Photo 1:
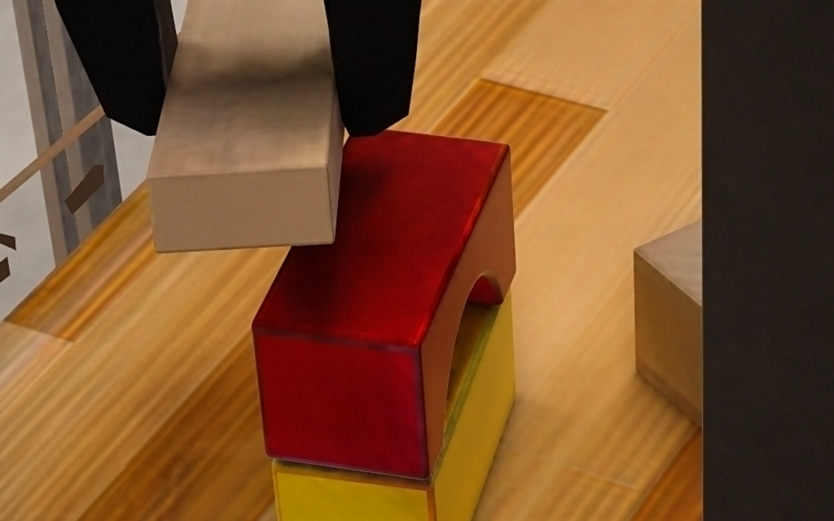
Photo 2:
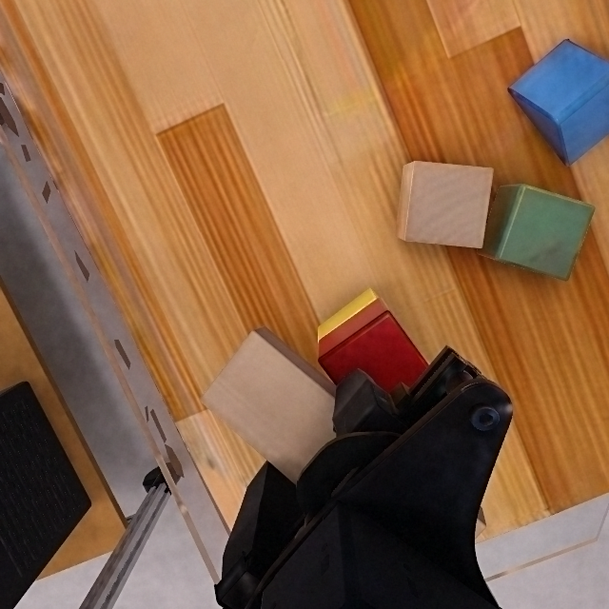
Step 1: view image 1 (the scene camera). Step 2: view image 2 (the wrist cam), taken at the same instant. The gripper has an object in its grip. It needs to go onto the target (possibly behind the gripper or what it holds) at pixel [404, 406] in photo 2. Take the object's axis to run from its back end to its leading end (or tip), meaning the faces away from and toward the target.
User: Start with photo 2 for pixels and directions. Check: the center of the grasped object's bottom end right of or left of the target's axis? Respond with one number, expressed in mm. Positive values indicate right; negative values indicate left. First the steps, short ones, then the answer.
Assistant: Leading end at (342, 447), target at (404, 406)
Gap along the axis ≈ 11.7 mm
Pushed straight on, it lands at (341, 433)
Its miss has a component of 67.7 px left
Scale that way ≈ 2.94 px/mm
Offset = 67.7 / 2.94 = 23.0 mm
So: -23.0
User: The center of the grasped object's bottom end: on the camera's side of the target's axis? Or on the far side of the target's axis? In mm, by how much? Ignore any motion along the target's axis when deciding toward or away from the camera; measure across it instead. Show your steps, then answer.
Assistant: Photo 2: leading end at (342, 447), target at (404, 406)
Photo 1: leading end at (261, 143), target at (384, 228)
Let g be the gap along the axis, d the offset away from photo 2's camera, and s the offset to the right in photo 2
s ≈ -23.0 mm
In photo 2 it looks 5.1 mm out along the axis: 0.36 g + 0.92 d + 0.14 s = 5.1
In photo 1 it looks 16.5 mm out along the axis: 0.81 g - 0.44 d - 0.4 s = 16.5
Solving: g = 11.5 mm, d = 4.5 mm
So: far side, 4.5 mm
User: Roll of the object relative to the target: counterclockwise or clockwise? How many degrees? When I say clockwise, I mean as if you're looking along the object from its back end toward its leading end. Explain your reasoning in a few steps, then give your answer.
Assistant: Across its leading end, its midline runs from (238, 358) to (452, 541)
Matched to the target, that would run from (264, 332) to (422, 565)
So it's rolled about 16° counterclockwise
So: counterclockwise, 16°
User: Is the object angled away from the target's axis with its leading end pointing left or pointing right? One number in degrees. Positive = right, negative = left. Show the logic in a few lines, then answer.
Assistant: Leading end at (342, 447)
10 mm back along its center line: (337, 456)
If it were straight, that would be at (343, 460)
The difference has a component of 4.6 px left
At about 3.25 px/mm, that's 4.6 / 3.25 = 1.4 mm
Its back end leans asin(1.4 / 10) = 8° that way, so its leading end points right
So: 8
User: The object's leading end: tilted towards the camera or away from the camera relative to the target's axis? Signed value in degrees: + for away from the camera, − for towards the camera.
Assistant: 9
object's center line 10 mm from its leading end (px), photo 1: (256, 89)
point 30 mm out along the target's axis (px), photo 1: (372, 84)
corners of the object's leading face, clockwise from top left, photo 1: (198, 55), (352, 46), (334, 245), (154, 255)
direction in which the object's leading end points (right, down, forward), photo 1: [0.07, 0.91, 0.42]
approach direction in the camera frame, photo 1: [0.06, 0.80, 0.60]
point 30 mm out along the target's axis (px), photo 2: (418, 441)
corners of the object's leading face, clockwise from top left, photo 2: (264, 324), (483, 507), (423, 573), (212, 391)
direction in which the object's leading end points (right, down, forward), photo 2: [0.20, -0.05, 0.98]
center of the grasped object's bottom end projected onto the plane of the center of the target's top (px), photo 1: (267, 197)
